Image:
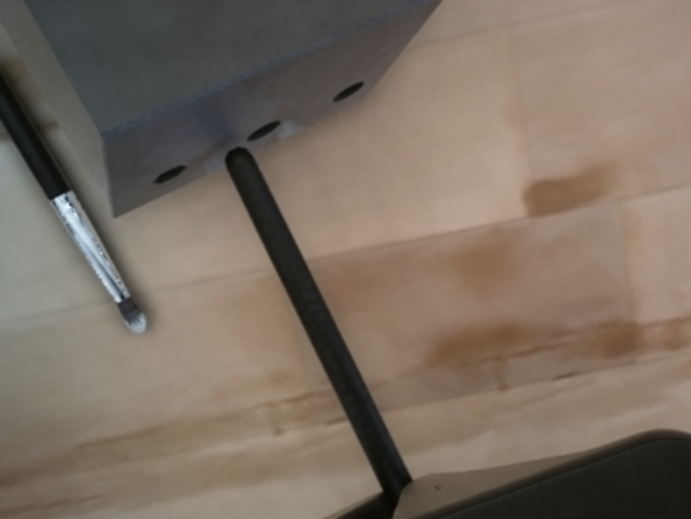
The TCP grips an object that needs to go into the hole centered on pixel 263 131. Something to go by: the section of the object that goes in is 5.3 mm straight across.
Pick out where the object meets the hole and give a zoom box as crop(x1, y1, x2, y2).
crop(130, 90, 350, 310)
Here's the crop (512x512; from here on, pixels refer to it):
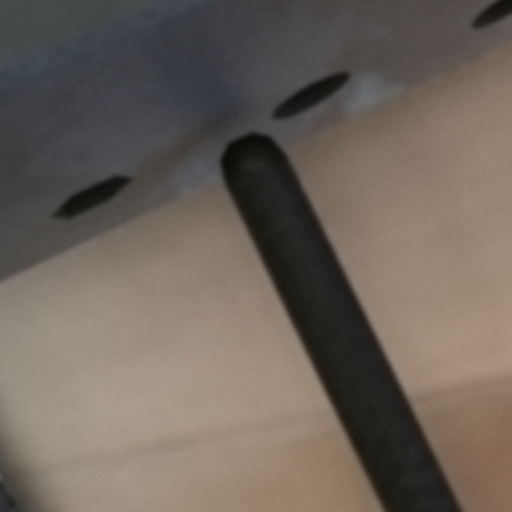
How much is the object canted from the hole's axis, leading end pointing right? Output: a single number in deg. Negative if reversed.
4
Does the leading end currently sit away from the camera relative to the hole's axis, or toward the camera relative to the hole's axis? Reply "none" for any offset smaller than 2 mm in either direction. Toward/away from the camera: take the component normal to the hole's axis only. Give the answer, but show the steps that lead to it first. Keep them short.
Leading end at (239, 137), hole at (310, 96)
Gap along the axis ≈ 1.6 mm
Pushed straight in, it lands at (228, 117)
Its miss has a component of 22.1 px toward the camera
Scale that way ≈ 3.42 px/mm
Offset = 22.1 / 3.42 = 6.5 mm
=> toward
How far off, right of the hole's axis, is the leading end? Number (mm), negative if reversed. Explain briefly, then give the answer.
Leading end at (239, 137), hole at (310, 96)
Gap along the axis ≈ 1.6 mm
Pushed straight in, it lands at (228, 117)
Its miss has a component of 82.0 px left
Scale that way ≈ 14.0 px/mm
Offset = 82.0 / 14.0 = 5.9 mm
=> -5.9
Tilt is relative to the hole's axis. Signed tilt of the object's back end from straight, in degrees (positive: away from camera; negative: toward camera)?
+15°
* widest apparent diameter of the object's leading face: 63 px
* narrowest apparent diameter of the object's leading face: 2 px
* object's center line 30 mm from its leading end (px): (423, 509)
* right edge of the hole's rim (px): (350, 74)
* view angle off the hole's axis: 77 degrees
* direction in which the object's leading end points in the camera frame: [-0.41, -0.88, -0.24]
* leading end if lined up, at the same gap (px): (321, 115)
